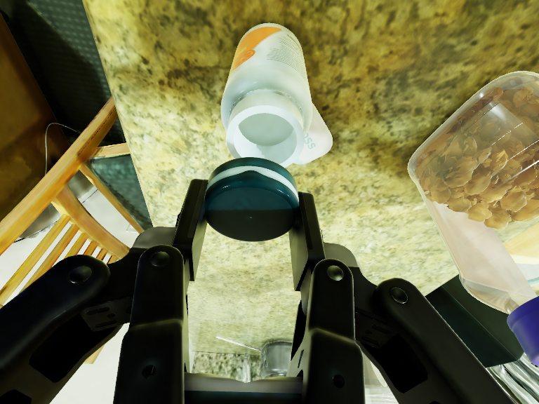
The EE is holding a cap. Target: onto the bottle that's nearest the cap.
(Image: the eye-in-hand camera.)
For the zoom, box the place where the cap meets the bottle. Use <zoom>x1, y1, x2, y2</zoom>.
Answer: <zoom>170, 70, 370, 270</zoom>
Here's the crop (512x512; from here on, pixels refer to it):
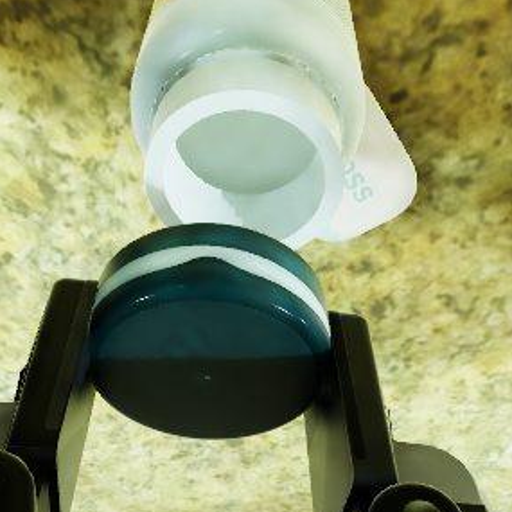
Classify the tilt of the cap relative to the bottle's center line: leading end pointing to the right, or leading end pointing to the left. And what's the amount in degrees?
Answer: 1 deg left
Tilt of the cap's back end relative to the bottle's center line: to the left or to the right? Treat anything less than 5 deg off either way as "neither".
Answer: neither
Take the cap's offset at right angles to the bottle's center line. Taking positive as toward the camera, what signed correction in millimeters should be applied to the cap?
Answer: +9 mm
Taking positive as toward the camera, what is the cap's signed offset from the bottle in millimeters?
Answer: -9 mm
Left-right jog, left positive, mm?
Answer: -4 mm
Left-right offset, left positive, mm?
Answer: 4 mm
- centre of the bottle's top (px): x=244, y=185
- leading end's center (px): x=212, y=312
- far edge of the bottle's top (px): x=236, y=260
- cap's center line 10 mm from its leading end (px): x=209, y=355
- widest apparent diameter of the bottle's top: 200 px
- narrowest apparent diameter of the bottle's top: 167 px
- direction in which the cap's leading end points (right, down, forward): [0.01, -0.75, 0.66]
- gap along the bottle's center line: 25 mm
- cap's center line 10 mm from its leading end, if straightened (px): x=207, y=355
